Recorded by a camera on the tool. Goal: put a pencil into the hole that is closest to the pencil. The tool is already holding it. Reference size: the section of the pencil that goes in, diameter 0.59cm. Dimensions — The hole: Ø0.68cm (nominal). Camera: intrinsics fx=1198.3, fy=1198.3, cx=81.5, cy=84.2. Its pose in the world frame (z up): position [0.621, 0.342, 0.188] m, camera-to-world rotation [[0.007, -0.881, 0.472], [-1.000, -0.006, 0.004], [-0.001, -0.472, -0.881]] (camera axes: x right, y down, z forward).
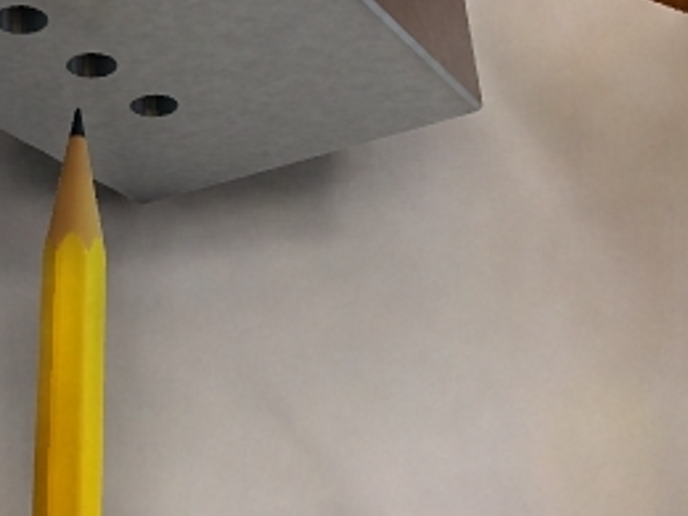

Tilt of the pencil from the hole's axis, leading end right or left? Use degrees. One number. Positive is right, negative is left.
1

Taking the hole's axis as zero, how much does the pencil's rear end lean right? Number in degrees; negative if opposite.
-1

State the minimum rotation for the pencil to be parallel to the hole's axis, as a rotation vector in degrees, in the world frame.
[0, 4, 1]

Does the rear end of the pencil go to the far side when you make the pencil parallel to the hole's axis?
no

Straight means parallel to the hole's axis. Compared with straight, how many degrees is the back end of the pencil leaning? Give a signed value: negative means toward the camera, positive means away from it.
+4°

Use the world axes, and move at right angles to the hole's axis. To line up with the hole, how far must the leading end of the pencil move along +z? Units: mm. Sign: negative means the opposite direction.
-0.2

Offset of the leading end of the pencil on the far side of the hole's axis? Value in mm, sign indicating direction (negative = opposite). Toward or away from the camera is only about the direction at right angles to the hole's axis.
-0.2

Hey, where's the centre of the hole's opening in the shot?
x=91, y=65

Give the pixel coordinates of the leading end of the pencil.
x=78, y=107

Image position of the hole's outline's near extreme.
x=92, y=52

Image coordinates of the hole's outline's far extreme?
x=91, y=78

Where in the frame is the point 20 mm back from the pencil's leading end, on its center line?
x=73, y=257

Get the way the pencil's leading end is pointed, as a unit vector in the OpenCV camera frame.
[0.03, -0.91, 0.41]

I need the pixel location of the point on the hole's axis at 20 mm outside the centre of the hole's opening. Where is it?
x=91, y=206

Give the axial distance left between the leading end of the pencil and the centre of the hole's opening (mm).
6.3

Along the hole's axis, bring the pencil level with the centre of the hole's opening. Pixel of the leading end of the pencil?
x=78, y=64

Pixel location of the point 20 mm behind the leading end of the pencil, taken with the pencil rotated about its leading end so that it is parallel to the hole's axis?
x=76, y=254
